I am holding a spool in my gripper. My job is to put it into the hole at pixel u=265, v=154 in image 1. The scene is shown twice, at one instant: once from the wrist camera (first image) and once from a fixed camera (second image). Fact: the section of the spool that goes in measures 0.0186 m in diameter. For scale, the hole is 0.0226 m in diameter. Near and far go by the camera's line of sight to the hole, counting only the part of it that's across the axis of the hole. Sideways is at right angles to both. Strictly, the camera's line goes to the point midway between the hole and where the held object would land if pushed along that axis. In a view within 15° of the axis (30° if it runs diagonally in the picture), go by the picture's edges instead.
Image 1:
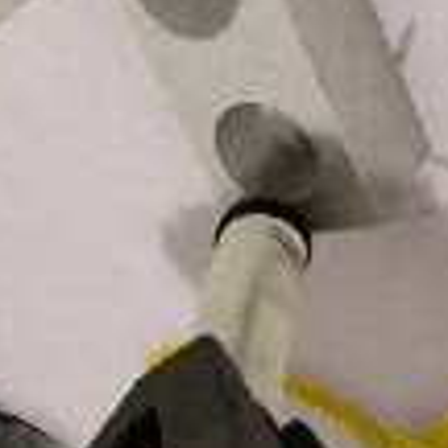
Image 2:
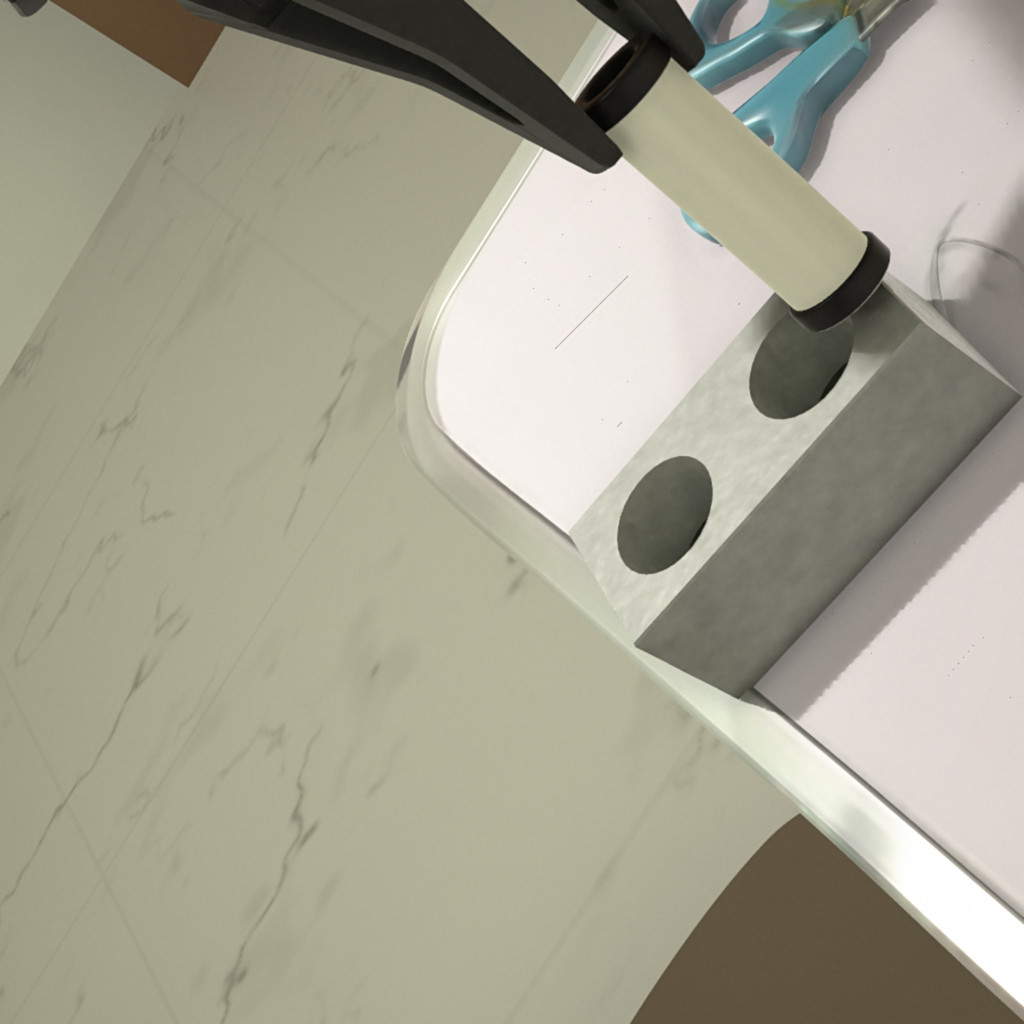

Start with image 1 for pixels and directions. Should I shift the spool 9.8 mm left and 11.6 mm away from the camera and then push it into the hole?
No. That move goes the wrong way. Tilt the spool's back end 15° left and 14° away from the camera, pivoting on its leading end. Shift the spool 9.8 mm left and 11.6 mm toward the camera. Then guide it straight in.
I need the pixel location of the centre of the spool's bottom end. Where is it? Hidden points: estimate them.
(265, 235)
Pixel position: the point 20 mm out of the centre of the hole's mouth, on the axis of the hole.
(211, 215)
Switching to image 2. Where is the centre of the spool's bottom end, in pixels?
(849, 290)
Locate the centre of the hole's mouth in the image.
(800, 359)
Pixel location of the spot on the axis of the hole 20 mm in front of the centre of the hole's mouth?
(722, 306)
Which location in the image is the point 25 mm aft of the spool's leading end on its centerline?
(743, 189)
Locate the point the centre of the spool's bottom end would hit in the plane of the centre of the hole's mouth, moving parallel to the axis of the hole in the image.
(869, 305)
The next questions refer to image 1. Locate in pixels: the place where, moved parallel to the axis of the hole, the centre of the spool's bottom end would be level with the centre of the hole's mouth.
(278, 219)
